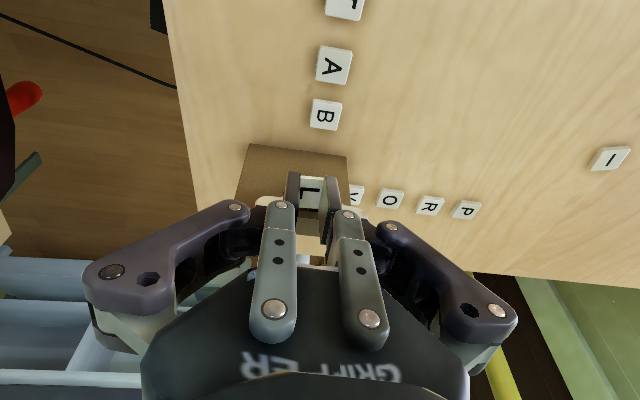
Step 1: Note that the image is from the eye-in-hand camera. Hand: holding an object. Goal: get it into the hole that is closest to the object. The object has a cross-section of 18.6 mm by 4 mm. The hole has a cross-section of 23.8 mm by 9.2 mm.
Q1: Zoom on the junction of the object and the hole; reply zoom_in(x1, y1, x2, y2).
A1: zoom_in(270, 140, 370, 240)
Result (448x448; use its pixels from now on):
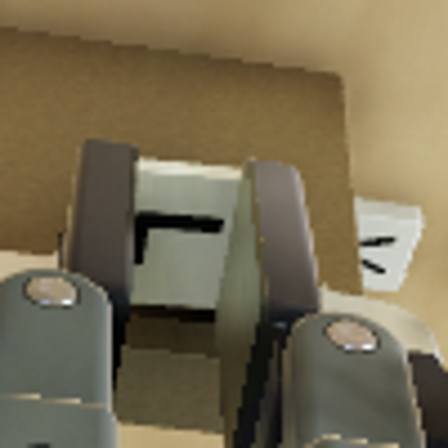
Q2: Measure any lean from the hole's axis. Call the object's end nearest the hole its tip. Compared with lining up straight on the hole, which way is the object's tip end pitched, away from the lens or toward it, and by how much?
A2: Toward the lens, 20°
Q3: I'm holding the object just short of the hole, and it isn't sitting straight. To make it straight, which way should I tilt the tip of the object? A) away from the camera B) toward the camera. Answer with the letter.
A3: A
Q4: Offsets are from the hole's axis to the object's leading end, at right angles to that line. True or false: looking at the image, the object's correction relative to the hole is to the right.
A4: True
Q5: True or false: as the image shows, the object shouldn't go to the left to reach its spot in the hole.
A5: True
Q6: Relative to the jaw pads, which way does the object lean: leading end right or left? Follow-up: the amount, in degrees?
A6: 0 deg
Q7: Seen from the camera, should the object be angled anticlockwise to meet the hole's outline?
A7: No
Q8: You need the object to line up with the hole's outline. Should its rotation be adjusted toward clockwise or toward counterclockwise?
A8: It should be adjusted toward clockwise.
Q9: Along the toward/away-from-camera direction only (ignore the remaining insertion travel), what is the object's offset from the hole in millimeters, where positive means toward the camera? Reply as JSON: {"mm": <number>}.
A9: {"mm": 4}
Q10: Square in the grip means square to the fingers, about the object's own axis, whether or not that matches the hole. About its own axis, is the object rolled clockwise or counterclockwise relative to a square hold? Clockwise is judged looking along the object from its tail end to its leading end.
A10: Counterclockwise
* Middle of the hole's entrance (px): (197, 296)
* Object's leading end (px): (161, 299)
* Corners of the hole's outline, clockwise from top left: (110, 261), (283, 282), (285, 332), (105, 311)
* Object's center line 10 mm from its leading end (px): (174, 230)
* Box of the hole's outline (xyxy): [105, 261, 285, 332]
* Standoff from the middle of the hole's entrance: 2 mm
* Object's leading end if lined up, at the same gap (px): (199, 287)
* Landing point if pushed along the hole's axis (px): (159, 309)
